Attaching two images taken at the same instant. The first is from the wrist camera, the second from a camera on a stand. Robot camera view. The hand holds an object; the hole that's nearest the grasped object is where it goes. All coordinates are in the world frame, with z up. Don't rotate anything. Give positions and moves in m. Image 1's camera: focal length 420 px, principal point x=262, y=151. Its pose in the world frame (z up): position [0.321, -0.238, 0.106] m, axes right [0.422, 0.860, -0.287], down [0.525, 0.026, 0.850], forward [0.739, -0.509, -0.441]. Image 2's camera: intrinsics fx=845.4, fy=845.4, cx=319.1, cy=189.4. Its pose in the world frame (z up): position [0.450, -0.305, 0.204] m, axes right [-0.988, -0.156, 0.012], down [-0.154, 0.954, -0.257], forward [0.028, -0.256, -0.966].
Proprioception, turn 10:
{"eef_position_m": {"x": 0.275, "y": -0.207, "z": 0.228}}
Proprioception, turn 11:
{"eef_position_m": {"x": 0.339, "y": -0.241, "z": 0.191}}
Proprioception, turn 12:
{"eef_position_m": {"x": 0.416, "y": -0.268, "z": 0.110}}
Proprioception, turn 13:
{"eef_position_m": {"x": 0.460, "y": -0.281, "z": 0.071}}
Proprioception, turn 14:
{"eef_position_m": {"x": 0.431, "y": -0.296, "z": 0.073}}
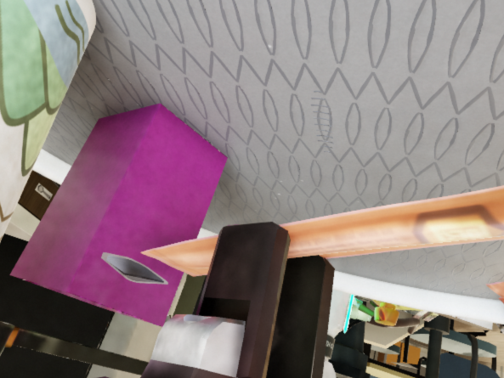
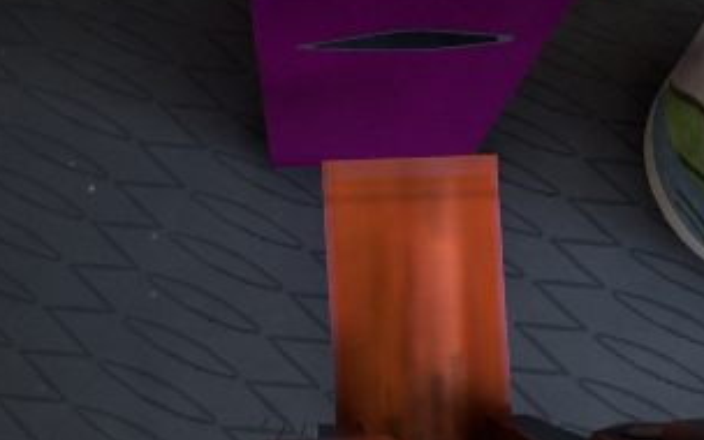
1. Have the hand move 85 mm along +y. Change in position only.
{"x": 0.000, "y": 0.085, "z": 0.000}

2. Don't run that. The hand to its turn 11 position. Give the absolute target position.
{"x": 0.339, "y": -0.241, "z": 0.191}

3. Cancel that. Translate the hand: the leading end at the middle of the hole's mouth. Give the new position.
{"x": 0.434, "y": -0.312, "z": 0.078}
